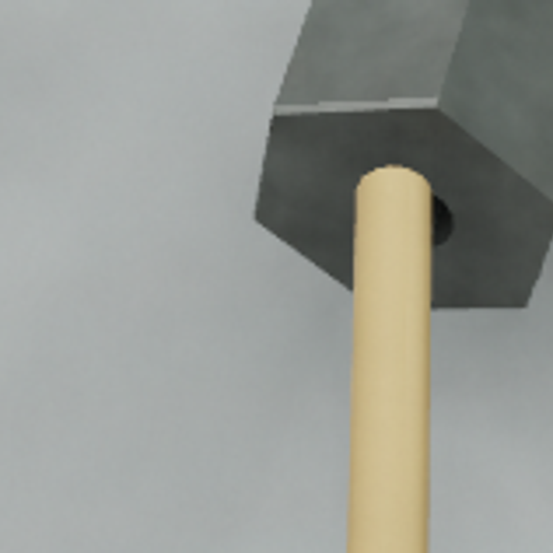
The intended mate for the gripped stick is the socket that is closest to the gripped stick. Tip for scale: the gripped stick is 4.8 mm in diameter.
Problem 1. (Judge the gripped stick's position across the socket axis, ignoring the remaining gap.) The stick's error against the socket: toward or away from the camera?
Toward
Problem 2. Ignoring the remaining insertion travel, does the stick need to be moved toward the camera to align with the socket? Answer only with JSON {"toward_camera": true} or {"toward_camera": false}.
{"toward_camera": false}
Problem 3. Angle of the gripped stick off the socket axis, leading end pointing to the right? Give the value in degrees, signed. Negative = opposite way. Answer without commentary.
-13
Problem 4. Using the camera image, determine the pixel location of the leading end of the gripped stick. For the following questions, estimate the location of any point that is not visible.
(394, 188)
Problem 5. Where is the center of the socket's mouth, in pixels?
(404, 215)
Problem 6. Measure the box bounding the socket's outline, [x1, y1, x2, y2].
[355, 180, 453, 248]
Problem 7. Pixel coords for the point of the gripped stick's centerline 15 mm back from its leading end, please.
(391, 383)
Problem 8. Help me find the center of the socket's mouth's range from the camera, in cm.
16.2 cm
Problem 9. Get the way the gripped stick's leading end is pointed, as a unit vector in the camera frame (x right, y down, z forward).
[-0.02, -0.88, 0.47]
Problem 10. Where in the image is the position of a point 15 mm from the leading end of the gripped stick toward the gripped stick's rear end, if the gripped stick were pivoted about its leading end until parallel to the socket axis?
(333, 377)
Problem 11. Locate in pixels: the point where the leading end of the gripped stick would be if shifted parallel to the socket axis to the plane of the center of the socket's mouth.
(413, 127)
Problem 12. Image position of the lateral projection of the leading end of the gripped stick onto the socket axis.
(386, 274)
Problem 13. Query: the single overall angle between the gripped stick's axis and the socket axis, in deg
13
